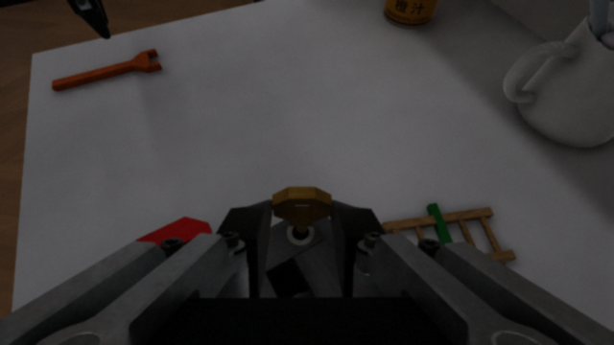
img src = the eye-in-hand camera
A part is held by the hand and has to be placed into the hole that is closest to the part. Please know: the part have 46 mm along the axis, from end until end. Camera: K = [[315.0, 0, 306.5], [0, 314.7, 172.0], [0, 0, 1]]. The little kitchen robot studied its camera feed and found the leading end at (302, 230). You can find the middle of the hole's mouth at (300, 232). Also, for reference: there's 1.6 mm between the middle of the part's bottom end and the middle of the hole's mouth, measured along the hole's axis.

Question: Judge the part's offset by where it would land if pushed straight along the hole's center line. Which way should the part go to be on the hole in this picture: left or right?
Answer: left
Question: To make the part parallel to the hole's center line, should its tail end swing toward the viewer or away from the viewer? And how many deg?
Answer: 2.7° away
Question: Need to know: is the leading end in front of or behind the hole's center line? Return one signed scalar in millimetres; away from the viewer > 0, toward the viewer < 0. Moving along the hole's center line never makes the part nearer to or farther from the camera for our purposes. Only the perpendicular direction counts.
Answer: 0
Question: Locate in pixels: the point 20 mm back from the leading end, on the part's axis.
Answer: (301, 216)
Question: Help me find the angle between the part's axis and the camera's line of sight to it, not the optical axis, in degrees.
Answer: 19.8
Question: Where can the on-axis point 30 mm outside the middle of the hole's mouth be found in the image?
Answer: (299, 207)
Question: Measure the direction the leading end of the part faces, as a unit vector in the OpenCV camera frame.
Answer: [-0.01, 0.50, 0.86]
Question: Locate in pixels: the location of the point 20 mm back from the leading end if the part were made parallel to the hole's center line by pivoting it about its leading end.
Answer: (301, 214)
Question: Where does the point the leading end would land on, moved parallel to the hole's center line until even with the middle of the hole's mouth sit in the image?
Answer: (302, 231)
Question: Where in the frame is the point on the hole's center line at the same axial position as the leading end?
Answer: (300, 231)
